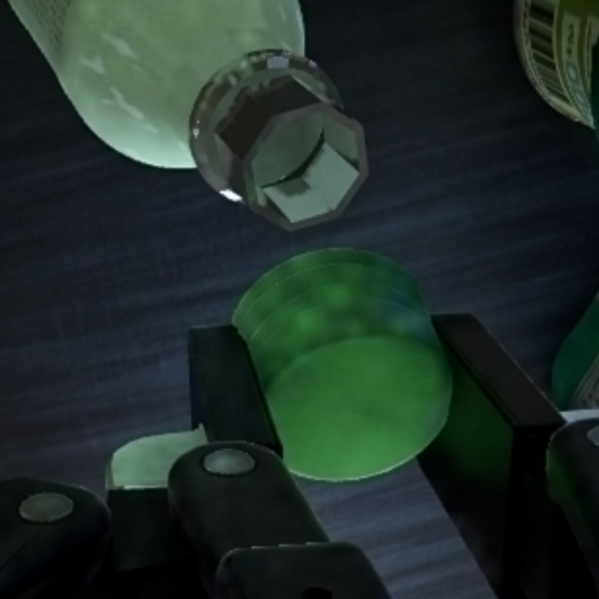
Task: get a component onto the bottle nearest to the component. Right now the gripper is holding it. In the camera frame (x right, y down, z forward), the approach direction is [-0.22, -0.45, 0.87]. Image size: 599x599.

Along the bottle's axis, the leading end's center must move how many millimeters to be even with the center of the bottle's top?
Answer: 29 mm

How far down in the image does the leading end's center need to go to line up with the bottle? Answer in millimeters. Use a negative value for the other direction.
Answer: -10

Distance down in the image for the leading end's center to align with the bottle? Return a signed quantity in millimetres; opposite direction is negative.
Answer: -10

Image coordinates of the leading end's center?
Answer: (324, 320)

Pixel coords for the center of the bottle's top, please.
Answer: (305, 168)

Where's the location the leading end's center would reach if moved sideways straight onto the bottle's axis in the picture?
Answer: (384, 245)

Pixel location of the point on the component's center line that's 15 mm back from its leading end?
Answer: (348, 395)

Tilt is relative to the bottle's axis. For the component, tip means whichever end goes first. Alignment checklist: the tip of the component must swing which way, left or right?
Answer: left

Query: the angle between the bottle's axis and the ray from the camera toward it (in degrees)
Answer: 30°

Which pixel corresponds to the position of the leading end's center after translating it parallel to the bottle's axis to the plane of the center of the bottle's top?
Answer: (254, 234)

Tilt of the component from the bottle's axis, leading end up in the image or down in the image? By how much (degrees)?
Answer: Up, 11°

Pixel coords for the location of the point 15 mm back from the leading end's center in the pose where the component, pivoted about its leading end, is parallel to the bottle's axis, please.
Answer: (368, 375)
